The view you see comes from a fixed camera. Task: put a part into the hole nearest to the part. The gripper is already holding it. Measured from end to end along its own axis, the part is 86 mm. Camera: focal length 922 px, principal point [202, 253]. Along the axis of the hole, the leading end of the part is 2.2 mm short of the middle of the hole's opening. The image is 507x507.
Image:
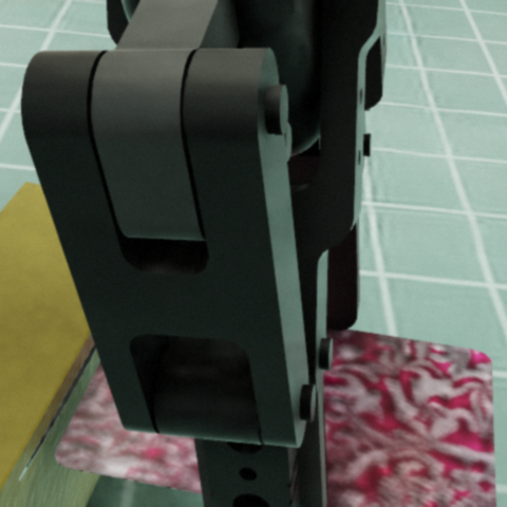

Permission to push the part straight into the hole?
No. Swing the part's rear end 4° toward the bottom of the picture, pivoting on its leading end. Move the part 1.0 mm toward the bottom of the picture and 3.3 mm to the near side. Then push it straight in.
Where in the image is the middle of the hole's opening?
[80, 373]
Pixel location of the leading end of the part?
[94, 372]
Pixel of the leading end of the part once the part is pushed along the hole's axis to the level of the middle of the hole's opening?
[85, 369]
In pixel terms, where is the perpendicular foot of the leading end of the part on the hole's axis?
[90, 375]
